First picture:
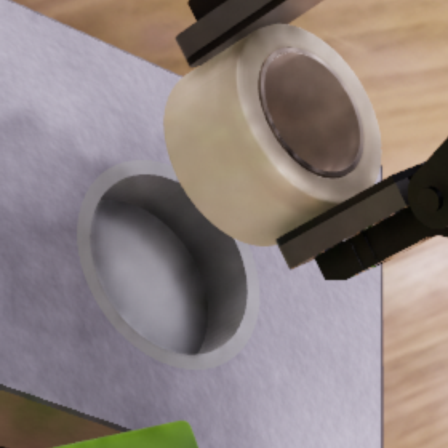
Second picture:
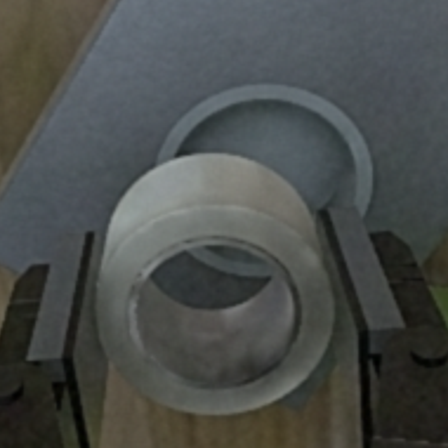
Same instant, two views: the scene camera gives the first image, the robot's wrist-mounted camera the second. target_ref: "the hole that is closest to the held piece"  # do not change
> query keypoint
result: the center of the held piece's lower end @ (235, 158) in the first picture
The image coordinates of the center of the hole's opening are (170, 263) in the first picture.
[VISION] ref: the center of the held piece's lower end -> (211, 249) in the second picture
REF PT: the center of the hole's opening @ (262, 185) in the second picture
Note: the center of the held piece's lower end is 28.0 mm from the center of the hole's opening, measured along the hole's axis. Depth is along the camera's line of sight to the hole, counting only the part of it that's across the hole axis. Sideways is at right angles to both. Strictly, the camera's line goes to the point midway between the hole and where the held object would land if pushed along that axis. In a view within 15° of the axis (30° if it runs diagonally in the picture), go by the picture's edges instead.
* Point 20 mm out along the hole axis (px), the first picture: (228, 226)
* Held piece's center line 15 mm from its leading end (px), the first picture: (285, 128)
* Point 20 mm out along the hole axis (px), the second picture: (269, 233)
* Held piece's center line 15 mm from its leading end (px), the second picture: (213, 290)
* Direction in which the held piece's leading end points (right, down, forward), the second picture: [0.02, -0.31, 0.95]
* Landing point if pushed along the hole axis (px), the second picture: (209, 178)
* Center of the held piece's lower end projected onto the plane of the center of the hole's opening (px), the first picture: (154, 211)

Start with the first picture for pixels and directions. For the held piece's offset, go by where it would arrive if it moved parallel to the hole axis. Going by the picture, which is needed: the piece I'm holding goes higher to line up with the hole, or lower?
lower

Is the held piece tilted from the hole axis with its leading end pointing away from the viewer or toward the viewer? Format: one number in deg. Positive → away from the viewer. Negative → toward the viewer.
-4

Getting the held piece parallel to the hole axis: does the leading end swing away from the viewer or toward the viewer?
Away

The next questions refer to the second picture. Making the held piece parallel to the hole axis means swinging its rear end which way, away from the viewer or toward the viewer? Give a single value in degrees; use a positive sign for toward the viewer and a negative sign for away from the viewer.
-4

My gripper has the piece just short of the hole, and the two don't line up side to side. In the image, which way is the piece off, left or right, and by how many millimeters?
Left, 12 mm

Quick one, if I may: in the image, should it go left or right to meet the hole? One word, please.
right
